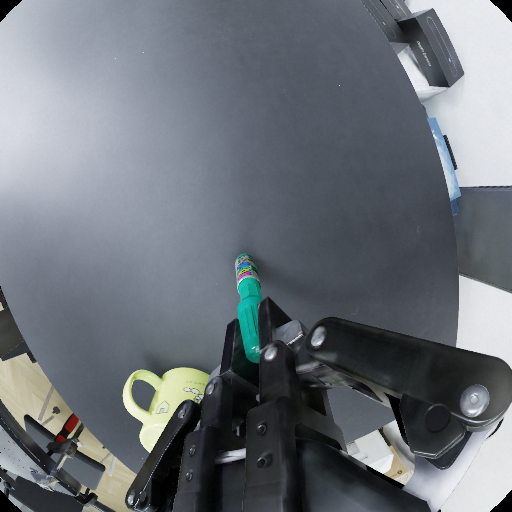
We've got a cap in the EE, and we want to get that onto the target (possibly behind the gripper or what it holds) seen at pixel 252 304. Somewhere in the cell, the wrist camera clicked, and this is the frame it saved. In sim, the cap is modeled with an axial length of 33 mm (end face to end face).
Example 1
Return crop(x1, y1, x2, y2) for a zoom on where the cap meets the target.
crop(210, 260, 310, 360)
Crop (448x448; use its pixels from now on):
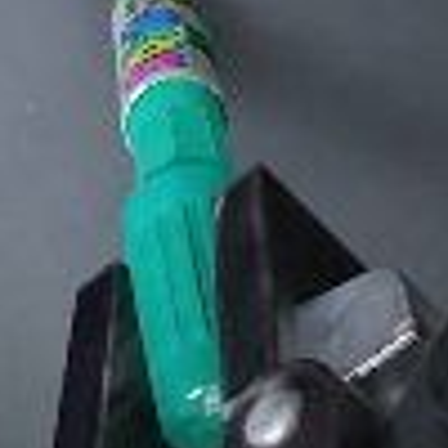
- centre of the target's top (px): (189, 201)
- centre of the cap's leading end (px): (190, 215)
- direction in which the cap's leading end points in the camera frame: [-0.15, -0.53, 0.84]
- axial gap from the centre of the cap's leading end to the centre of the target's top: 3.7 mm
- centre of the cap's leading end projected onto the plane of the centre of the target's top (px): (188, 203)
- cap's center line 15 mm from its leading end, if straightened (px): (199, 267)

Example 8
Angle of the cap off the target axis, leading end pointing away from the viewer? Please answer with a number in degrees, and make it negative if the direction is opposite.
-22.2
